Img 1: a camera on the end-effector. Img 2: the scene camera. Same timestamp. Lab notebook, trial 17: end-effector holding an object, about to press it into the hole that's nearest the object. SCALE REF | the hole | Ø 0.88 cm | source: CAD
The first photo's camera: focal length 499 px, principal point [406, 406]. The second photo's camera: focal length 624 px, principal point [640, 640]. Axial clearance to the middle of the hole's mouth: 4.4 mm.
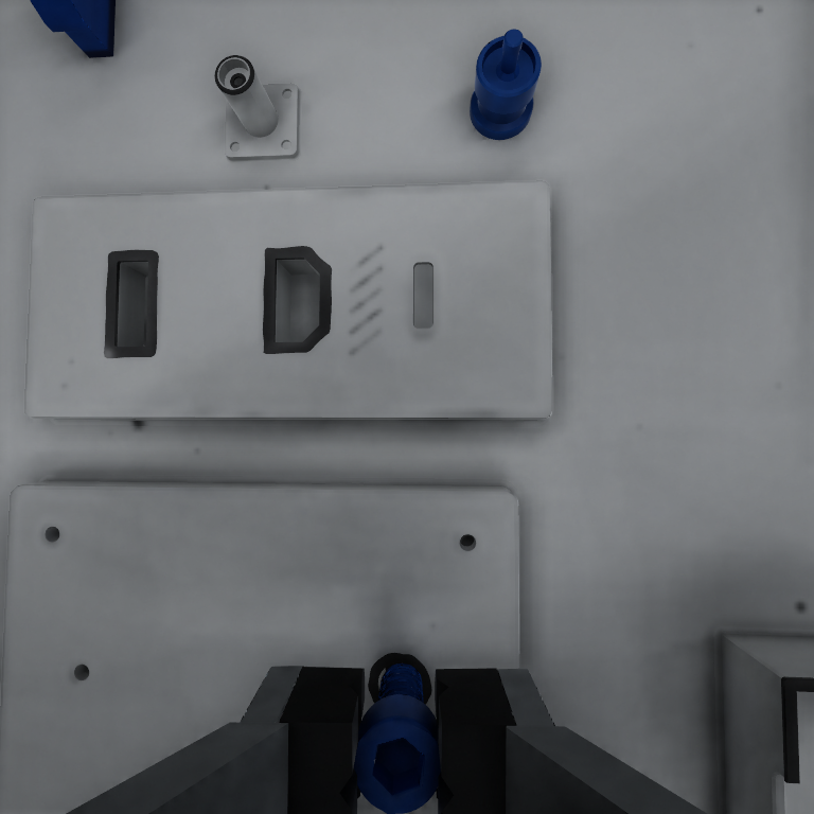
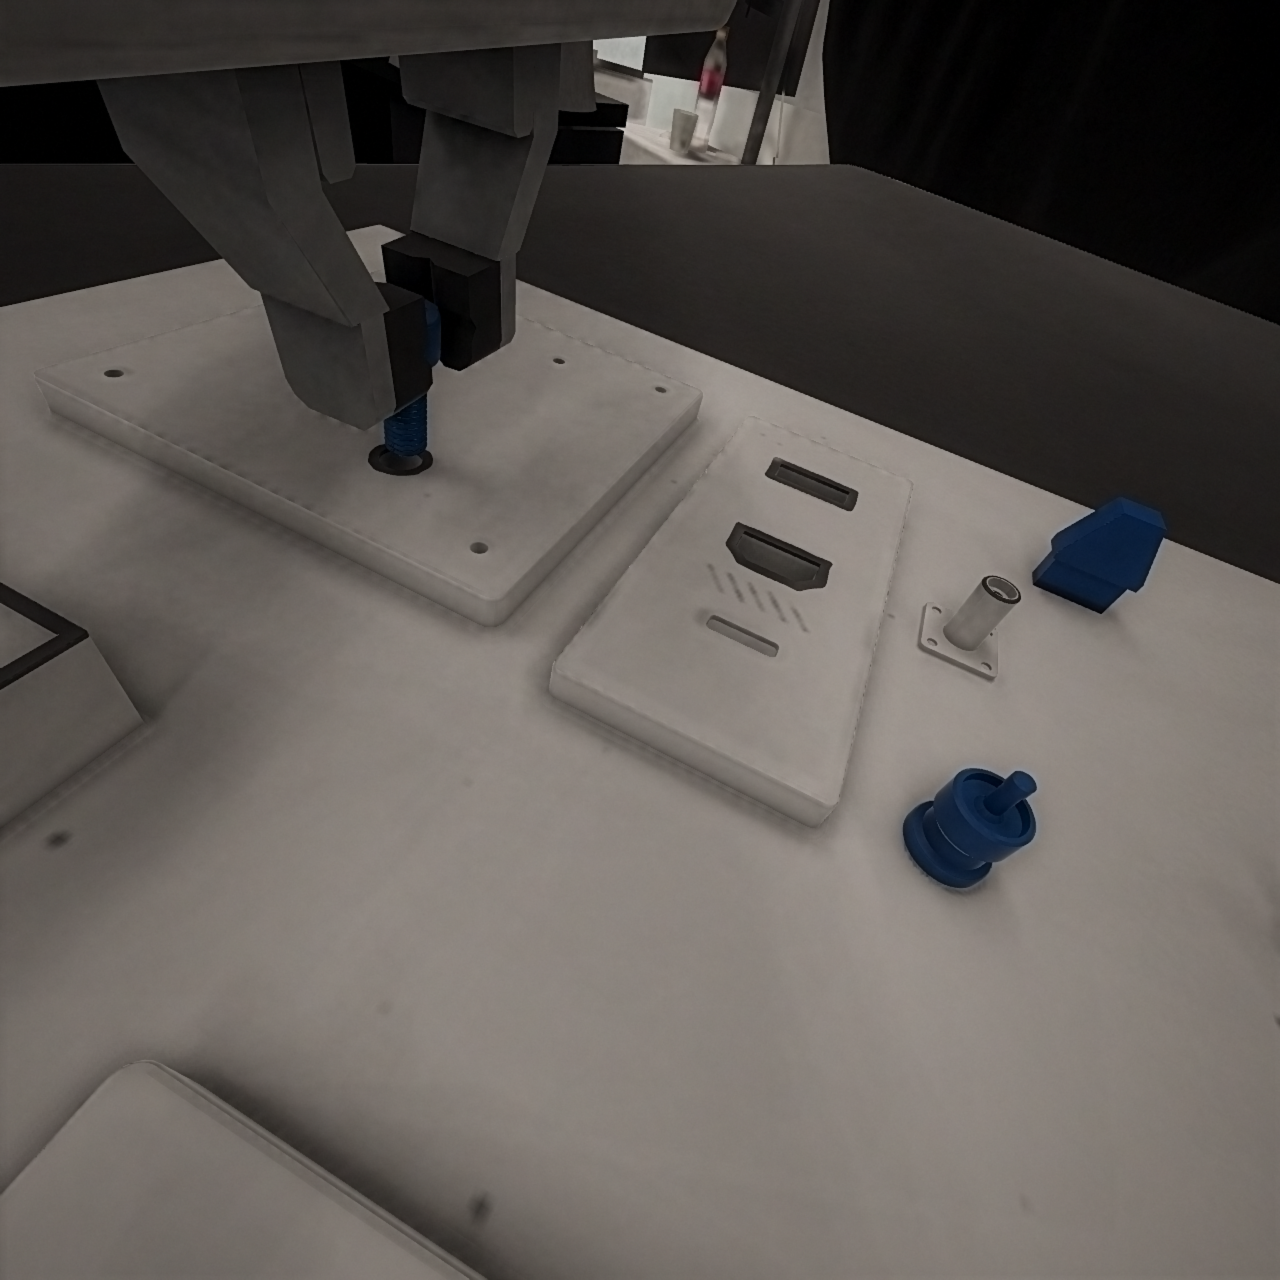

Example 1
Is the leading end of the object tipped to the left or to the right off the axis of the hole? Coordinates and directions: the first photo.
left
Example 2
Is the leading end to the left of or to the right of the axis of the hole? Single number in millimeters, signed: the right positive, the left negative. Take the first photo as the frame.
+0.4
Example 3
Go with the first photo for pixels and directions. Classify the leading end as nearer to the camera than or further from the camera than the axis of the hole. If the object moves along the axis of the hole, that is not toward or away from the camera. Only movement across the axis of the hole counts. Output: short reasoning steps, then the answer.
The first photo: leading end at [401, 683], hole at [399, 684]
The second photo: leading end at [406, 445], hole at [400, 458]
Let g be the gap along the axis, d the offset away from the first photo's camera, and s the offset to the right in the first photo
s ≈ 0.4 mm
In the first photo it looks -0.2 mm out along the axis: 0.45 g + 0.89 d = -0.2
In the second photo it looks 2.6 mm out along the axis: 0.84 g + 0.42 d - 0.34 s = 2.6
Solving: g = 4.5 mm, d = -2.5 mm
Answer: nearer
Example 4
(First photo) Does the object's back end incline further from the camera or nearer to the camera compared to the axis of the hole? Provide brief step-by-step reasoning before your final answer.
If it were straight, the object would be seen about 26° from end-on
It's seen about 21° from end-on
Its back end leans 26 - 21 = 5° nearer to the camera, so its leading end points further from the camera
Answer: nearer
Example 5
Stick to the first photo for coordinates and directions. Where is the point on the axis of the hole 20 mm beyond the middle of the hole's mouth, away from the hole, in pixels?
[388, 745]
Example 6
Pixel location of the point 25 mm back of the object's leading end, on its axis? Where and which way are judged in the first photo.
[398, 753]
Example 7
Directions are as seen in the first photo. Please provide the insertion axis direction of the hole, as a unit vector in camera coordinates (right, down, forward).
[0.07, 0.05, 1.00]
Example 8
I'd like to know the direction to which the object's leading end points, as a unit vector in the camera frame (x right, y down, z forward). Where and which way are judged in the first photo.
[0.01, 0.14, 0.99]
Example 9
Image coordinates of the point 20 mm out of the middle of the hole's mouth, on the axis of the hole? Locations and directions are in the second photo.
[393, 365]
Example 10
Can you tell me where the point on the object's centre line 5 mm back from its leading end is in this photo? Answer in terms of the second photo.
[405, 424]
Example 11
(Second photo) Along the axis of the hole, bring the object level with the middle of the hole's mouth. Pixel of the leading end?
[407, 464]
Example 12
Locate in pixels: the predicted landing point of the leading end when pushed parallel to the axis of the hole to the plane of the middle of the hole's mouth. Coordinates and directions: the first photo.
[403, 672]
